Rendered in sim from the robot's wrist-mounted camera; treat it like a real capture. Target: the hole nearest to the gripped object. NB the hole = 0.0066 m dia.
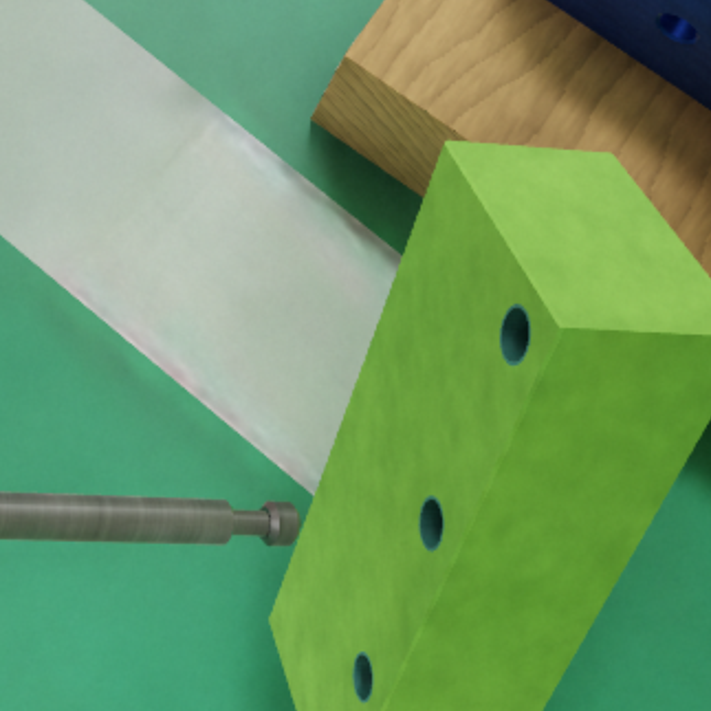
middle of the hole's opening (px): (431, 523)
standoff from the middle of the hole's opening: 19.0 mm
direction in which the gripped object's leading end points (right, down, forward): [0.95, 0.05, 0.32]
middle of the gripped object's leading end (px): (292, 524)

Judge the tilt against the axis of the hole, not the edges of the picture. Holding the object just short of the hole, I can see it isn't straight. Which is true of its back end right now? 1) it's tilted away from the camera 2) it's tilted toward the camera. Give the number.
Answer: 2

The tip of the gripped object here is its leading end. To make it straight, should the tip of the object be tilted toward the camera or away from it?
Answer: The tip should be tilted 8° toward the camera.

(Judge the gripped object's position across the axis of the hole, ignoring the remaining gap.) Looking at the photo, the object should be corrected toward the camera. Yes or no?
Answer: Yes
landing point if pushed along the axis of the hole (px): (426, 527)

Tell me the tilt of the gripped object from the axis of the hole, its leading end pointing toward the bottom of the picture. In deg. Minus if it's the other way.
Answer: 0
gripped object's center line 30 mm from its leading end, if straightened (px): (72, 518)

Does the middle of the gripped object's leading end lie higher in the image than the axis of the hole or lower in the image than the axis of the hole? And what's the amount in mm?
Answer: lower, 0.6 mm
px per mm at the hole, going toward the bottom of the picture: 7.5
